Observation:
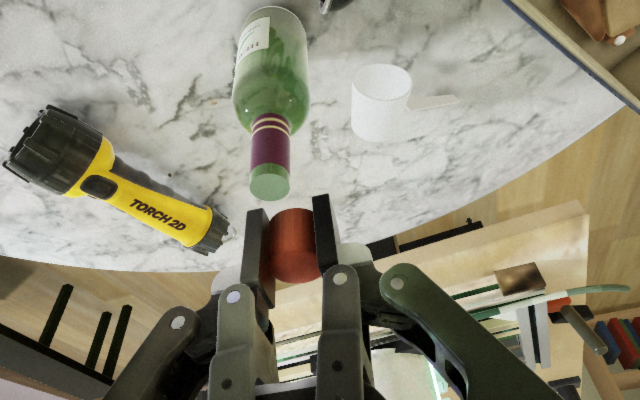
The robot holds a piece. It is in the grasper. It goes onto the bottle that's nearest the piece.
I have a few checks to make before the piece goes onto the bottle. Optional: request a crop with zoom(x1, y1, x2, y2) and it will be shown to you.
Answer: zoom(190, 120, 420, 350)
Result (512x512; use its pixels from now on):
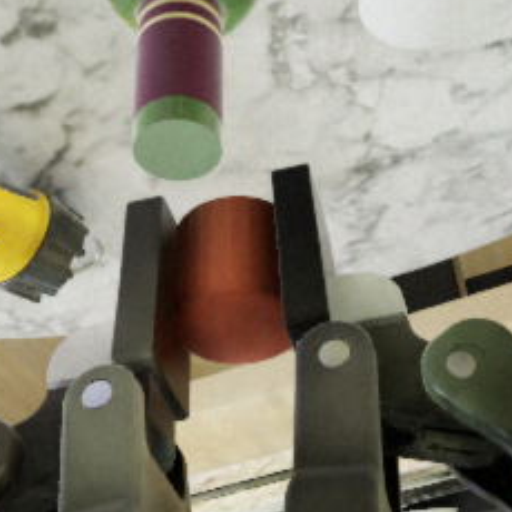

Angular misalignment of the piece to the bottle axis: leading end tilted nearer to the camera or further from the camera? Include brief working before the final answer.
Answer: If it were straight, the piece would be seen about 52° from end-on
It's seen about 48° from end-on
Its back end leans 52 - 48 = 4° nearer to the camera, so its leading end points further from the camera
=> Further

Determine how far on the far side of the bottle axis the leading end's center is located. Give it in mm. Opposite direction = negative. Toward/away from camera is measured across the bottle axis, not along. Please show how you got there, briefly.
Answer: Leading end at (236, 237), bottle at (177, 151)
Gap along the axis ≈ 34.5 mm
Pushed straight on, it lands at (232, 114)
Its miss has a component of 37.1 px nearer to the camera
Scale that way ≈ 3.15 px/mm
Offset = 37.1 / 3.15 = 11.8 mm
=> -11.8
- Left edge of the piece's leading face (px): (174, 238)
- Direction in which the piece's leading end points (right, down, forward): [-0.07, -0.70, 0.71]
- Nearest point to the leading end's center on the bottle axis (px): (174, 274)
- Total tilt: 3°
